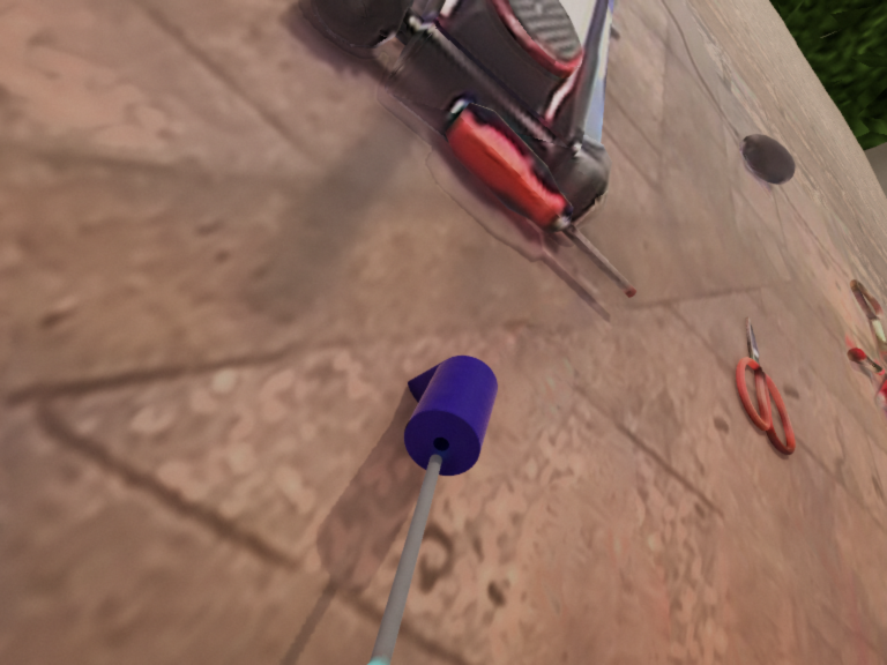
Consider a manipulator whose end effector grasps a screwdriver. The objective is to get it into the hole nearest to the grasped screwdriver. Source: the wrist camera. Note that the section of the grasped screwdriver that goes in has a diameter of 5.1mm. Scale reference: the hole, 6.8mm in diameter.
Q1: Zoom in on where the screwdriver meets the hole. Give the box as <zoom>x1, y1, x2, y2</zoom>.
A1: <zoom>370, 410, 490, 530</zoom>
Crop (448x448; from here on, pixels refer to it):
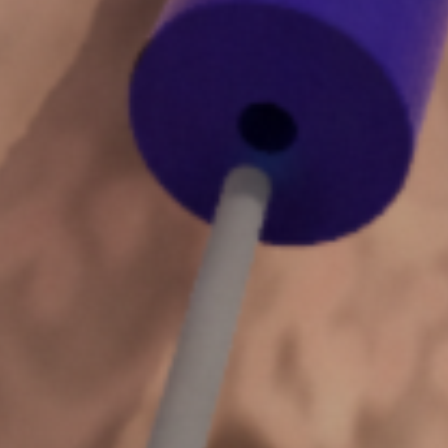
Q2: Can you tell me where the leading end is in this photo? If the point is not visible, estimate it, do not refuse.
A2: x=248, y=185
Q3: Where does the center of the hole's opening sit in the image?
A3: x=267, y=127
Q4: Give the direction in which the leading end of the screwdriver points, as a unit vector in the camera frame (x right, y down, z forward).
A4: [0.14, -0.31, 0.94]
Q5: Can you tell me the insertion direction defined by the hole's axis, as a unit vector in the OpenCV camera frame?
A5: [0.23, -0.39, 0.89]
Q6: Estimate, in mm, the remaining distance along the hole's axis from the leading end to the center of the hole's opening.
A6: 2.8 mm
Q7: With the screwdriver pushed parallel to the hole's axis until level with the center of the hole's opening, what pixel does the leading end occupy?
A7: x=254, y=170
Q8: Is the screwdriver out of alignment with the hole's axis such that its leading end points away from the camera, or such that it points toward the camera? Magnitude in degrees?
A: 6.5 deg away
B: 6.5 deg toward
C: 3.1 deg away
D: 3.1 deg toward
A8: A
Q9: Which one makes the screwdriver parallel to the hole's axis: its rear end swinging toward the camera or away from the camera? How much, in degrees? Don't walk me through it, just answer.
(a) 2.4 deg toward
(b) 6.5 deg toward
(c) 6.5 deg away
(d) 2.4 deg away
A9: c
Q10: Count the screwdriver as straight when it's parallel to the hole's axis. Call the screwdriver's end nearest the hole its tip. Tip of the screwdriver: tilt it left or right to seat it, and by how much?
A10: Right by 3.7°
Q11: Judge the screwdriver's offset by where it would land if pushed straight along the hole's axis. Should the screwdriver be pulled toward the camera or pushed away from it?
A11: pulled
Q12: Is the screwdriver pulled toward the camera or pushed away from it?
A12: pushed
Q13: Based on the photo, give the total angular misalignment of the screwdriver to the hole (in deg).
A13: 7.4 deg
